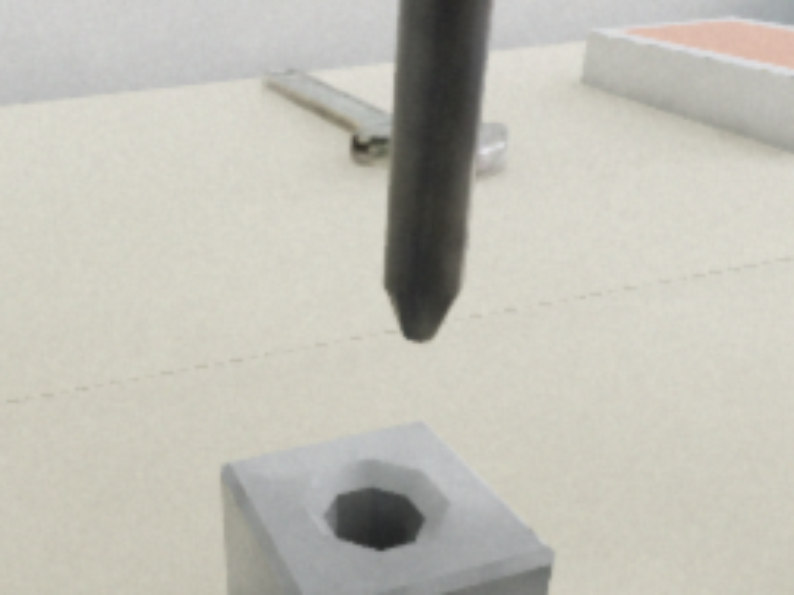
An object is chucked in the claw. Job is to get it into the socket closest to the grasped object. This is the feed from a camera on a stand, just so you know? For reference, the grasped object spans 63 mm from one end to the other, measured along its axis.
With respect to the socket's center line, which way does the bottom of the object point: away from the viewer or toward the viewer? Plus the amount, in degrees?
0.6° away
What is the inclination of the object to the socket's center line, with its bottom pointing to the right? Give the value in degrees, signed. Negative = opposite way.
-0.4
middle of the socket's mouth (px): x=374, y=501
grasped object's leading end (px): x=418, y=337
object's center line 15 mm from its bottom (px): x=432, y=162
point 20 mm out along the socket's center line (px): x=383, y=310
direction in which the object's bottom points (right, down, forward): [0.05, 0.87, 0.49]
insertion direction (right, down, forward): [0.05, 0.88, 0.48]
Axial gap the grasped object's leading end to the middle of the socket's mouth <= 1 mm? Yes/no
no
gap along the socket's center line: 17.4 mm
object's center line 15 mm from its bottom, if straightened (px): x=431, y=162
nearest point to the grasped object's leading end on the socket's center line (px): x=382, y=337
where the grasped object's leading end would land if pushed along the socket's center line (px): x=407, y=502
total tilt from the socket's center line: 0.7°
